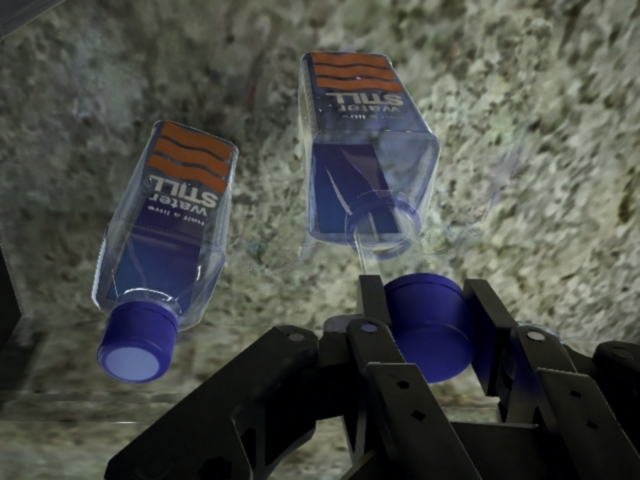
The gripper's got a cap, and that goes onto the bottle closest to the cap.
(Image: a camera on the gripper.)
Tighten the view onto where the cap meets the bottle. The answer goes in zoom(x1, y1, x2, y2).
zoom(310, 180, 520, 390)
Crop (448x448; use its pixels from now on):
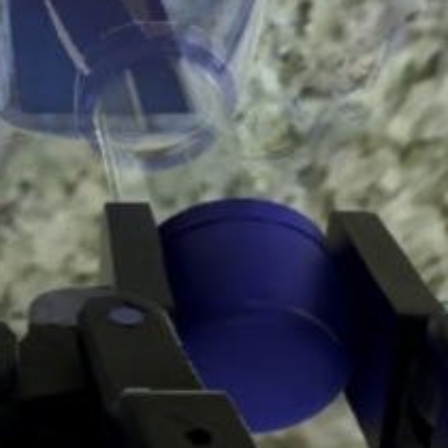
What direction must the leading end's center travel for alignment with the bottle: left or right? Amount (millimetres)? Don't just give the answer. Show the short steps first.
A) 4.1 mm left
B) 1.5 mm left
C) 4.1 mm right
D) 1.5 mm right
Leading end at (232, 268), bottle at (177, 175)
Gap along the axis ≈ 25.1 mm
Pushed straight on, it lands at (199, 171)
Its miss has a component of 22.4 px right
Scale that way ≈ 5.53 px/mm
Offset = 22.4 / 5.53 = 4.1 mm
=> A
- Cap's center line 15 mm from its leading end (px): (243, 341)
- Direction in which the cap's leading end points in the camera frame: [0.05, -0.63, 0.77]
